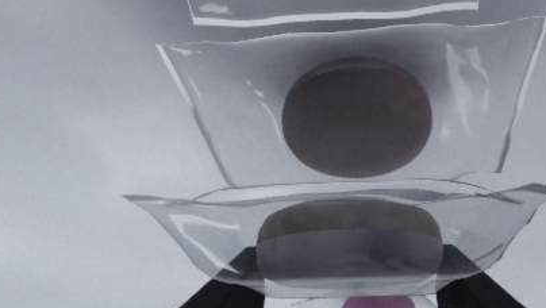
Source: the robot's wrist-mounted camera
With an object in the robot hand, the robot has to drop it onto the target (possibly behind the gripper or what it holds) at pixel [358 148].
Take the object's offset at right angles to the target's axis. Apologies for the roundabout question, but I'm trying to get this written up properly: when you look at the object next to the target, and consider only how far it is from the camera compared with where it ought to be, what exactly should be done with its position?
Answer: Move it farther from the camera
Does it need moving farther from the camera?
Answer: Yes.
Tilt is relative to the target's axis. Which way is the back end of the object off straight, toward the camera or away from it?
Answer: Away from the camera, by 16°.
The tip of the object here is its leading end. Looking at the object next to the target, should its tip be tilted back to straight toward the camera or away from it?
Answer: Its tip should be tilted back away from the camera.
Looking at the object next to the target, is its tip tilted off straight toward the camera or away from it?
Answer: Its tip is tilted off toward the camera.
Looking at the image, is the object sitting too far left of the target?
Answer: Yes
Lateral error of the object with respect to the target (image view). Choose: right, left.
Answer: Left
